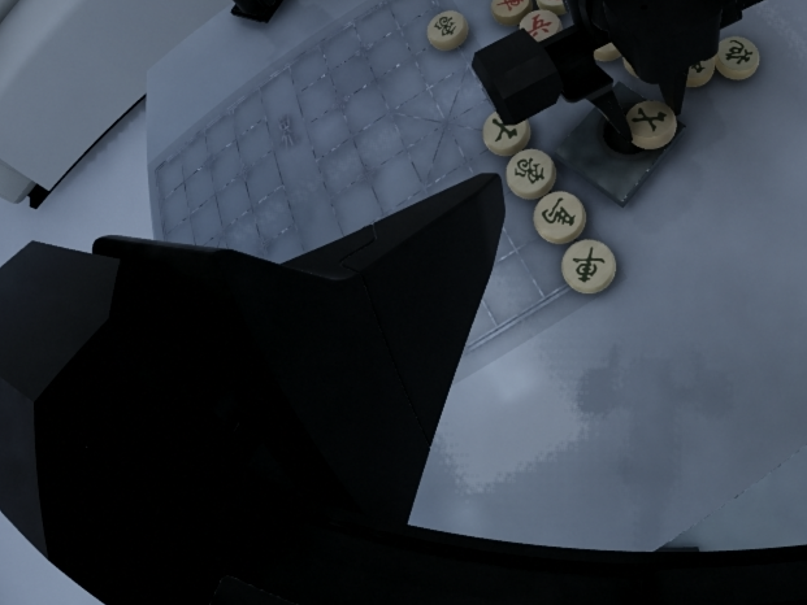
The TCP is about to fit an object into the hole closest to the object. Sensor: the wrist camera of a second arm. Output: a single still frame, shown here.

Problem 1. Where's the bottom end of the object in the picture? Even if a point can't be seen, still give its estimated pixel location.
[651, 130]
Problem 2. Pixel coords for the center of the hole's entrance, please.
[629, 130]
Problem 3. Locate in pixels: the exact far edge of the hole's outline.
[628, 107]
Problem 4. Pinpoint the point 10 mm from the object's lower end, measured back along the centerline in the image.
[650, 121]
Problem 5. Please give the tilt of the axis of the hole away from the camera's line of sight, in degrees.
26°
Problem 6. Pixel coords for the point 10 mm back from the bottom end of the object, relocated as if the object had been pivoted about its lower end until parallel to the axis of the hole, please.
[651, 123]
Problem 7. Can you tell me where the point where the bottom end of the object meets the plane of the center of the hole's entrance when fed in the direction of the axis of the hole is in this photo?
[651, 132]
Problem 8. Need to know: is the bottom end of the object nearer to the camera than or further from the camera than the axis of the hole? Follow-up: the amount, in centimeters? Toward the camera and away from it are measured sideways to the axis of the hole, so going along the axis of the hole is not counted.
Nearer, 0.25 cm
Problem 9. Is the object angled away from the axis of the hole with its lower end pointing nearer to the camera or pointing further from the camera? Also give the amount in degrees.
Nearer, 12°
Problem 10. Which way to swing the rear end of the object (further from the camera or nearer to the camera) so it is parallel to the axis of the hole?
Nearer
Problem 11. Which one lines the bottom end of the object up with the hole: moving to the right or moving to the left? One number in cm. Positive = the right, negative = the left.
-1.62
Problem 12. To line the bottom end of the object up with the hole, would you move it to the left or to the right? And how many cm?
Left, 1.62 cm
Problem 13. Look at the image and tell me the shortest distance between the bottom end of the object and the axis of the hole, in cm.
1.64 cm
